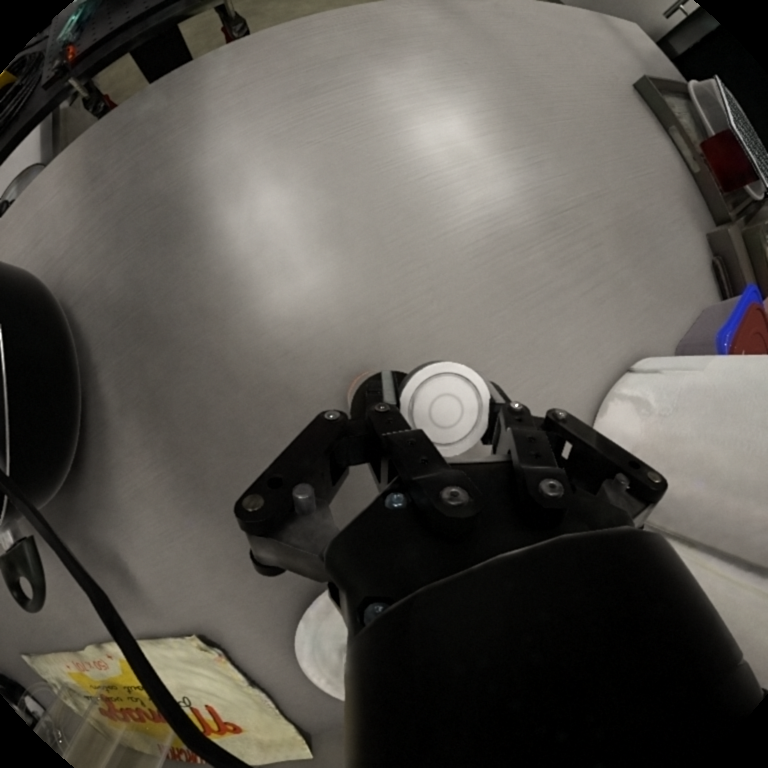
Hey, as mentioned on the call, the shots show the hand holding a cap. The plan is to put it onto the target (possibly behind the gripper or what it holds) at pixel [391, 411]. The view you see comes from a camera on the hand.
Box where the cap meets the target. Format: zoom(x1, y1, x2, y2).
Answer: zoom(270, 270, 530, 530)
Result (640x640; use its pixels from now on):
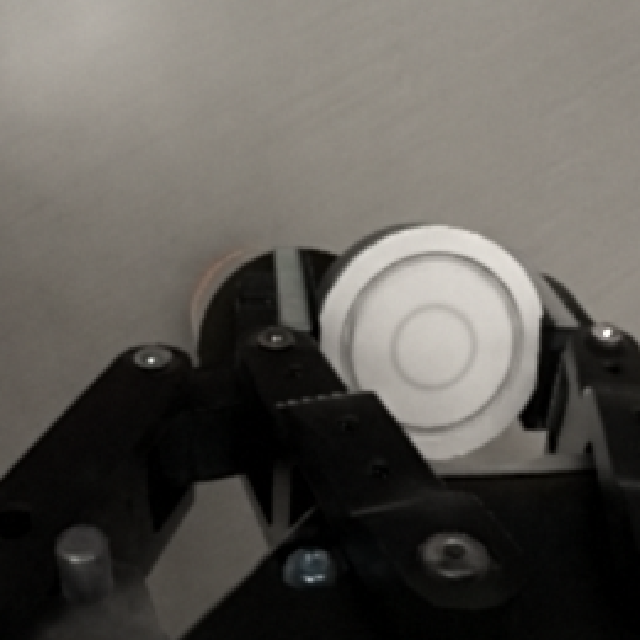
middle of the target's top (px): (299, 349)
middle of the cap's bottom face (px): (416, 333)
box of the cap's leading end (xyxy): [307, 223, 520, 439]
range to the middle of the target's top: 16.6 cm
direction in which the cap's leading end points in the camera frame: [-0.07, -0.13, 0.99]
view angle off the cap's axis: 17°
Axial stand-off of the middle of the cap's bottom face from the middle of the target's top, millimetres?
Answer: Hard to tell from nearly end-on: probably 10 to 27 mm. A look from the side would help.
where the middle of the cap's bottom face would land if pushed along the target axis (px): (393, 324)
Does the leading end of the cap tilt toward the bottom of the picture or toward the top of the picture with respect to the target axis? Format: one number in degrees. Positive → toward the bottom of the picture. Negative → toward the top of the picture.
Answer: -5
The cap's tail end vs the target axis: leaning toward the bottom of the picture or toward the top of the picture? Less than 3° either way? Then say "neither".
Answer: down
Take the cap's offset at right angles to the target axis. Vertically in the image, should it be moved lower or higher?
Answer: Lower
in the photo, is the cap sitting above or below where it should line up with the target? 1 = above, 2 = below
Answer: 1
